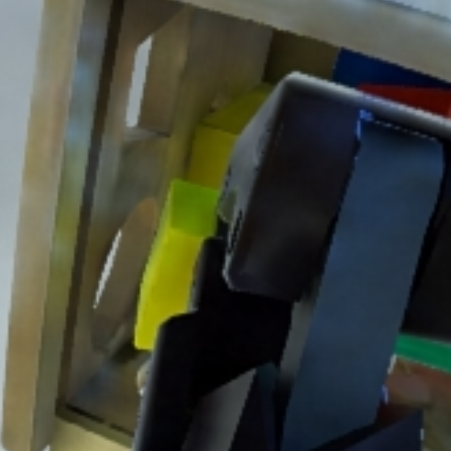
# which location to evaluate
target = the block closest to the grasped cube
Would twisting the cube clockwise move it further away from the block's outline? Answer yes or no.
Yes
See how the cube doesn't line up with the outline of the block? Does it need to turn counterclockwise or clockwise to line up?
counterclockwise
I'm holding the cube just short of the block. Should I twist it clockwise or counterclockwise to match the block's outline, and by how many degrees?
Counterclockwise, 6 degrees.
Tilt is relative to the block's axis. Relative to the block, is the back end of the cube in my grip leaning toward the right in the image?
Yes
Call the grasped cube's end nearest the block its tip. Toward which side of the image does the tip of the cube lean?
Left
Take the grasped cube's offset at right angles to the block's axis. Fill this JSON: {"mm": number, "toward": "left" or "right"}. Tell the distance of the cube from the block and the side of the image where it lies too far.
{"mm": 13.4, "toward": "right"}
